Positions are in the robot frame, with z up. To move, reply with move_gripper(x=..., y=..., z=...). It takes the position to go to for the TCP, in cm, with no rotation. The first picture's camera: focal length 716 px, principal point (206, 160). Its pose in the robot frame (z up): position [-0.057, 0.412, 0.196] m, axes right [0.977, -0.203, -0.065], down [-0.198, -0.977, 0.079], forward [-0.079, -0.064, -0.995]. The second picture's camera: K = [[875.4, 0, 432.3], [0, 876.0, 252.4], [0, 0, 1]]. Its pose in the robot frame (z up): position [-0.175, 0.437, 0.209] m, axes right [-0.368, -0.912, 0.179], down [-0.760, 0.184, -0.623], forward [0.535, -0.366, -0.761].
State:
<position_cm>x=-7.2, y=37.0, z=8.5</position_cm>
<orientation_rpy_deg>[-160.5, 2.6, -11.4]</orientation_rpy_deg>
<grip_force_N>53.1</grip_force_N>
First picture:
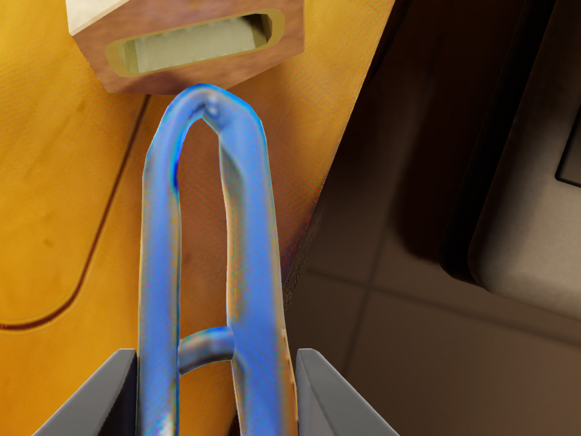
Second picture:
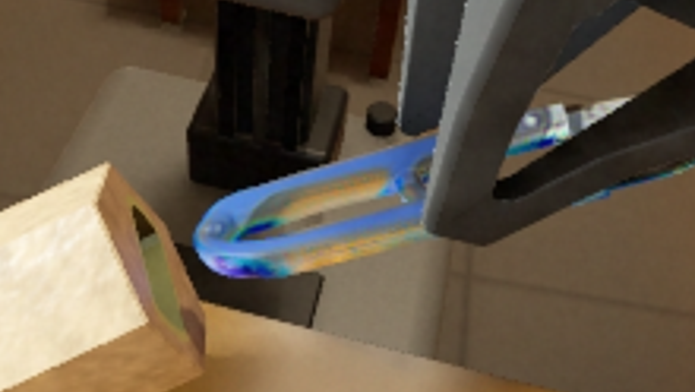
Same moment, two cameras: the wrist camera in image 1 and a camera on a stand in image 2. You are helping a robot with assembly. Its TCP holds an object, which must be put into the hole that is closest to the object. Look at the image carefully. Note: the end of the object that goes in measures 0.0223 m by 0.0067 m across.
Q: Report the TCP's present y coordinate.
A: 37.0
